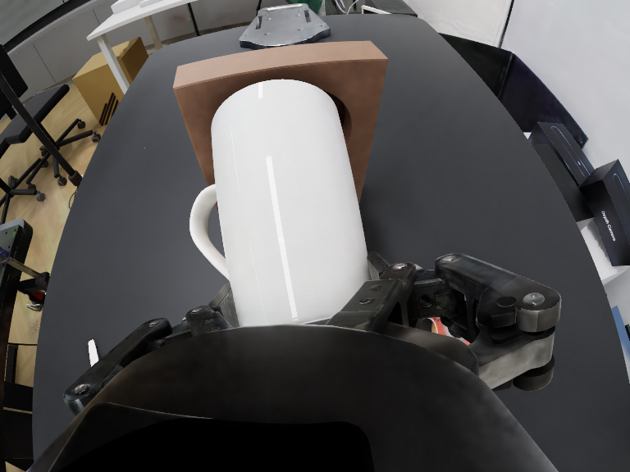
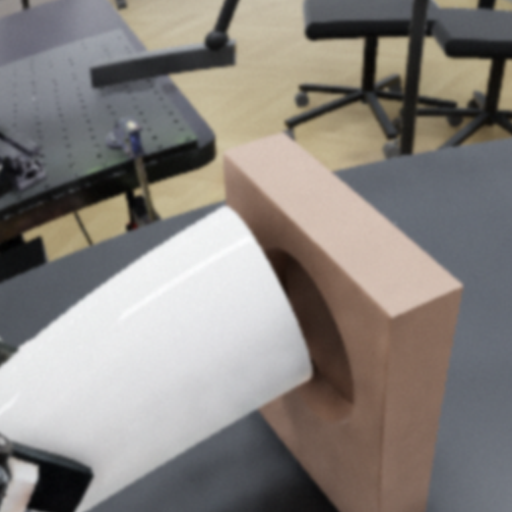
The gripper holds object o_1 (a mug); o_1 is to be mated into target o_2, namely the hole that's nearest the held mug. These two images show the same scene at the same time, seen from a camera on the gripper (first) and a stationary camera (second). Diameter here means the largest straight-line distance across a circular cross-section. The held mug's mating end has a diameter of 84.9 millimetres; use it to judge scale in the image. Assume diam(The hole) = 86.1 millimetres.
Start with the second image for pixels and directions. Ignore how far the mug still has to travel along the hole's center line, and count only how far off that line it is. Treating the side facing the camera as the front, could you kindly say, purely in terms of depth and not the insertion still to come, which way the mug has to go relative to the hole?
Toward the back

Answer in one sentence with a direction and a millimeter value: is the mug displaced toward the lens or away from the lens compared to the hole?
It is displaced 3.3 mm toward the lens.

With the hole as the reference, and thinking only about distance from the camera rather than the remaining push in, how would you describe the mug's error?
Closer to the camera than the target

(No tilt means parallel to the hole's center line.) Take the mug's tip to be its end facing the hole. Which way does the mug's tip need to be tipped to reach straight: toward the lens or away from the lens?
Away from the lens, by 10.0°.

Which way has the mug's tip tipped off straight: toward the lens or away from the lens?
Toward the lens, by 10.0°.

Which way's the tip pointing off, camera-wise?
Toward the camera.

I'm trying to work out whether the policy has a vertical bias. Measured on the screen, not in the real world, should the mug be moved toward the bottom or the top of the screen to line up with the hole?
Bottom

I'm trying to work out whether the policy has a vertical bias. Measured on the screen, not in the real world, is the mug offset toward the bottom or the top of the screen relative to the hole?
Top

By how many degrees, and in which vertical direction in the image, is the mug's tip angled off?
5.1° up

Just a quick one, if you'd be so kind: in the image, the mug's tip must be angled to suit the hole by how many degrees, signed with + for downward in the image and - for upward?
+5.1°
